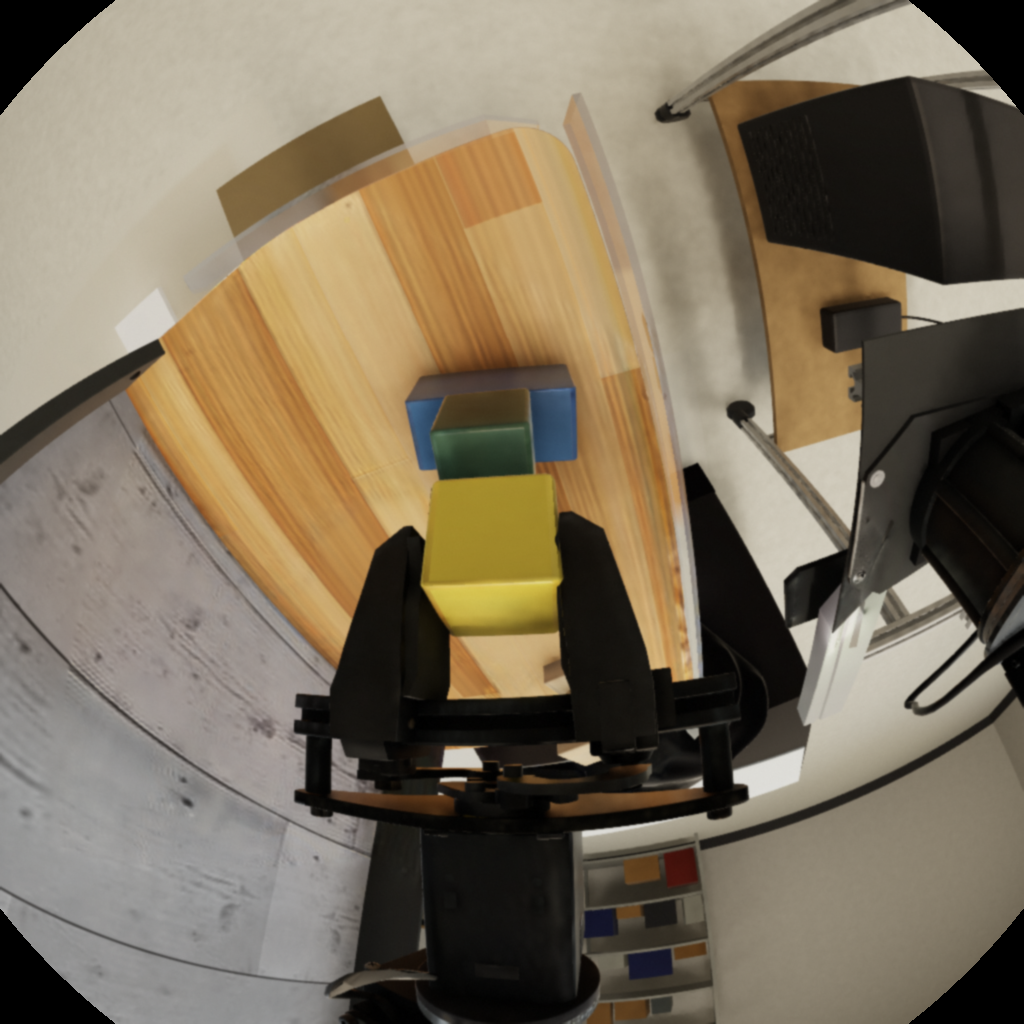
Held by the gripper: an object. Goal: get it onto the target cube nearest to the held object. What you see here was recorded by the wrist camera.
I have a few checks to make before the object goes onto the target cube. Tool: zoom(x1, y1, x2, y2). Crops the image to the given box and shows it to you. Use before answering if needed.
zoom(320, 310, 660, 650)
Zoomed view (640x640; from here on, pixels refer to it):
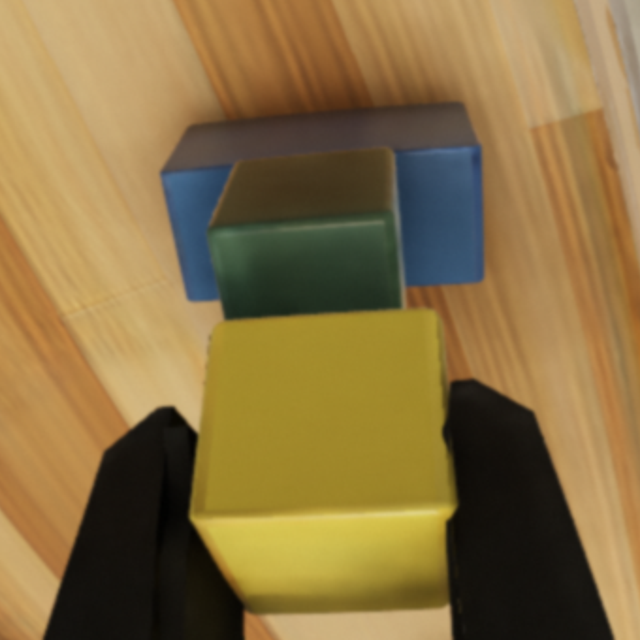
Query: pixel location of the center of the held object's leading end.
[336, 380]
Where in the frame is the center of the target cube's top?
[309, 307]
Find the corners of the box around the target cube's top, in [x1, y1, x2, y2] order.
[202, 212, 408, 390]
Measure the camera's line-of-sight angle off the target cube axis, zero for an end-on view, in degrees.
31
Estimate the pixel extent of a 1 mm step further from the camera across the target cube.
5.4
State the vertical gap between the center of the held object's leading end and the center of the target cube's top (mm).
19
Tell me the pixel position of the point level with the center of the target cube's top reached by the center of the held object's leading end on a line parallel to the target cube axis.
[341, 310]
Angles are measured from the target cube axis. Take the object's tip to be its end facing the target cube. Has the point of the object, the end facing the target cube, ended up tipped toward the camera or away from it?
Toward the camera
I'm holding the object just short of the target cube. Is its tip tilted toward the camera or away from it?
Toward the camera.
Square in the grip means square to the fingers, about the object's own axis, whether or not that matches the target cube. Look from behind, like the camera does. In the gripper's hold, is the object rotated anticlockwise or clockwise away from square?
It's rotated clockwise by 6 degrees.
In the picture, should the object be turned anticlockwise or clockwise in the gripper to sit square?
anticlockwise
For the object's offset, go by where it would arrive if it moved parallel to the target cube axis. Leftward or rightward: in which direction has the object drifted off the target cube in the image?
Rightward
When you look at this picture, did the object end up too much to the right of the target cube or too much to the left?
right
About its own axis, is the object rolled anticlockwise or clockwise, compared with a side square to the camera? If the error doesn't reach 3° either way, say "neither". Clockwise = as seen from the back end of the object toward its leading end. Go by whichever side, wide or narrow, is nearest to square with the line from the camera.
anticlockwise
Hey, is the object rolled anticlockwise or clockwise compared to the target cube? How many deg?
1° clockwise
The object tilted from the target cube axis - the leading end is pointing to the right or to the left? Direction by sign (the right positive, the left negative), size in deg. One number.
-4
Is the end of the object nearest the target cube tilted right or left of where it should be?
left
